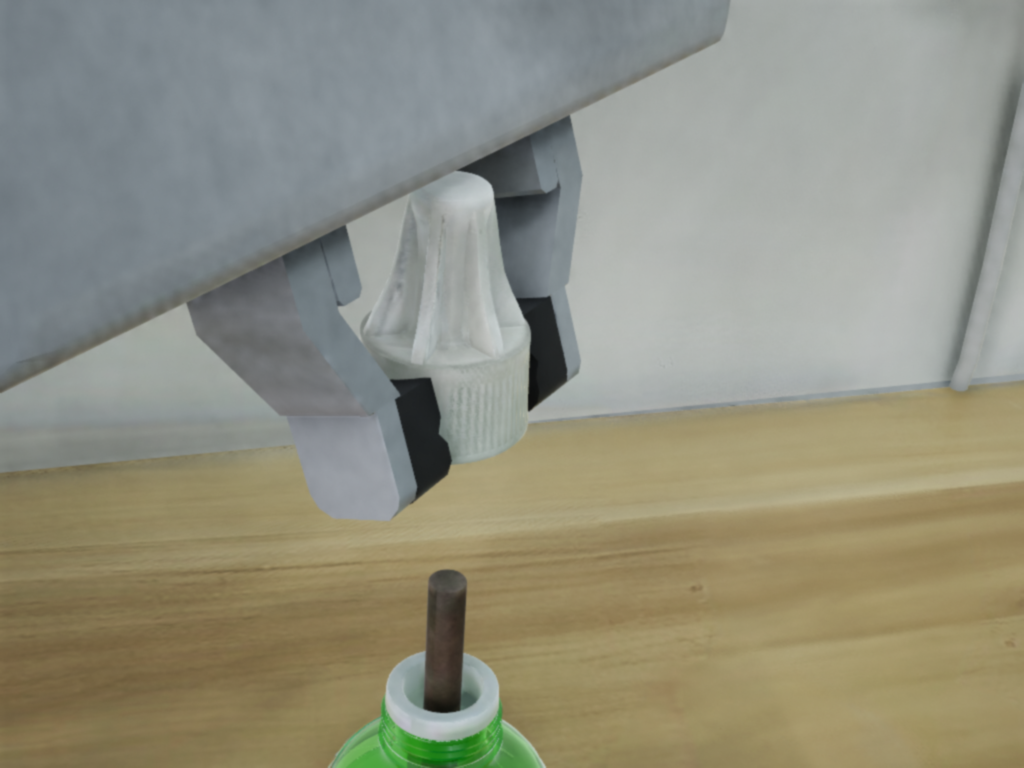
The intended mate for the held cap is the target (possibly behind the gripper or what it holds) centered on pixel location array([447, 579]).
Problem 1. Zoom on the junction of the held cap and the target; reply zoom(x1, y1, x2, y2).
zoom(170, 240, 690, 760)
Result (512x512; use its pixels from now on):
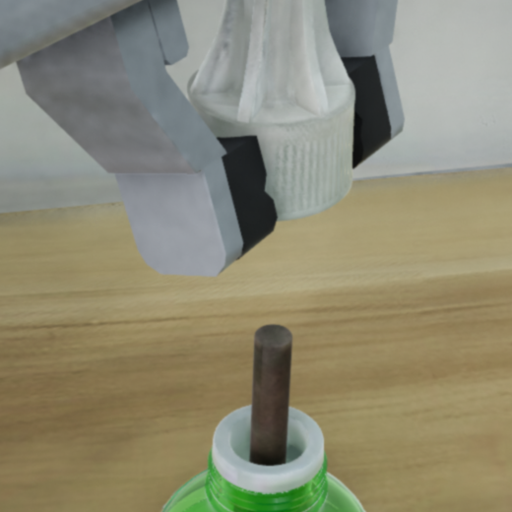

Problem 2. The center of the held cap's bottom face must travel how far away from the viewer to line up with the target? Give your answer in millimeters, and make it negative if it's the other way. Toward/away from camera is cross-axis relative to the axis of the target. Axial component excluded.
-2.1

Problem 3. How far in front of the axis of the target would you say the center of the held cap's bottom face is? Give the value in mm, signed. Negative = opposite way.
-2.1

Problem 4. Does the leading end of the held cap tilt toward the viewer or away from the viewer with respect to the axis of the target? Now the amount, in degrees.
0°

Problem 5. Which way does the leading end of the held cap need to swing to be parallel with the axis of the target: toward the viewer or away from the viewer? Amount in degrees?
0°
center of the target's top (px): (273, 334)
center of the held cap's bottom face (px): (267, 178)
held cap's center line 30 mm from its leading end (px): (273, 15)
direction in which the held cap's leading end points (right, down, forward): [-0.06, 0.88, 0.48]
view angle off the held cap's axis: 60°
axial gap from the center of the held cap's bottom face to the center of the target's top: 31.2 mm
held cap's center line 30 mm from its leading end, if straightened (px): (274, 15)
